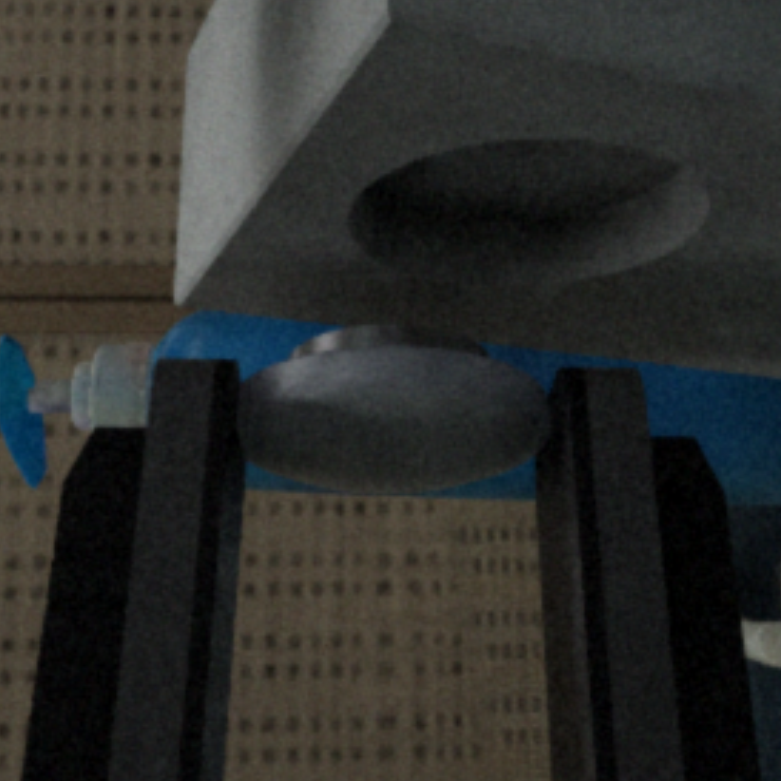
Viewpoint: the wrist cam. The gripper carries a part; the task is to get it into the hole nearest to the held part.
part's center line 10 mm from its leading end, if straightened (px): (390, 467)
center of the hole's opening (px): (527, 221)
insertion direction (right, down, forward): [-0.02, -0.92, 0.40]
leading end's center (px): (389, 364)
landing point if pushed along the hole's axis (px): (388, 298)
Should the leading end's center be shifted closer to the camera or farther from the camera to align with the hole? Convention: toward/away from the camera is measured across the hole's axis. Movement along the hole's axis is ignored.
closer
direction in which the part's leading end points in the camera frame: [-0.02, -0.89, 0.46]
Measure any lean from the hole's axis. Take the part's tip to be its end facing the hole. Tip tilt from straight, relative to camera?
4° away from the camera.
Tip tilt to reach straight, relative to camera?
4° toward the camera.
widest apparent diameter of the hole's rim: 360 px
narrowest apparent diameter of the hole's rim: 146 px
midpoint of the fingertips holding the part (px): (394, 467)
